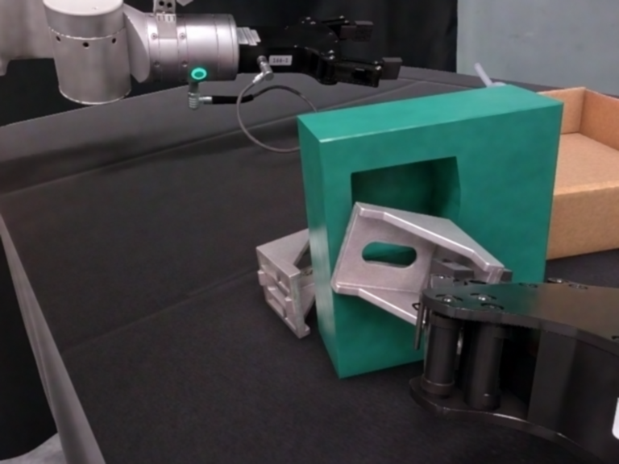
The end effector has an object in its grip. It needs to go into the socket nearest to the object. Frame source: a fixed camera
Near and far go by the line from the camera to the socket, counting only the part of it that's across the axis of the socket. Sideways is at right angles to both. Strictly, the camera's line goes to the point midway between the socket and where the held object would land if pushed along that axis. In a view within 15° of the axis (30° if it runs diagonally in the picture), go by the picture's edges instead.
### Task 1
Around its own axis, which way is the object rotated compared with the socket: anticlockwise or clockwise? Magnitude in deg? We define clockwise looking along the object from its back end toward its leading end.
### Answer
19.9 degrees clockwise
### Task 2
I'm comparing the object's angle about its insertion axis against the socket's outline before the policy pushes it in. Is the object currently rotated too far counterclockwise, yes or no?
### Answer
No.
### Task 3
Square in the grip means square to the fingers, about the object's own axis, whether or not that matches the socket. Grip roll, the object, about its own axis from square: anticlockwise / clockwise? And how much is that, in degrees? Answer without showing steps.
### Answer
5.3 degrees clockwise
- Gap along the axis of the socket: 0.05 cm
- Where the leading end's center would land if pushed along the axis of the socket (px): (388, 248)
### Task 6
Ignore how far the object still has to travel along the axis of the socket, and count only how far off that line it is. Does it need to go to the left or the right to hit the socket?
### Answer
right
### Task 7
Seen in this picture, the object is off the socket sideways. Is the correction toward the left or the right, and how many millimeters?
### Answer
Toward the right, 15.2 mm
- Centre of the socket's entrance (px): (407, 208)
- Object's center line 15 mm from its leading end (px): (403, 267)
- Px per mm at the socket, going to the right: 2.7
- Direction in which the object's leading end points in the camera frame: [-0.22, -0.42, 0.88]
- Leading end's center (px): (389, 248)
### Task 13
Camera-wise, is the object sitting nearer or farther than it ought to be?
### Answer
farther
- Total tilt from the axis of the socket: 0.5 degrees
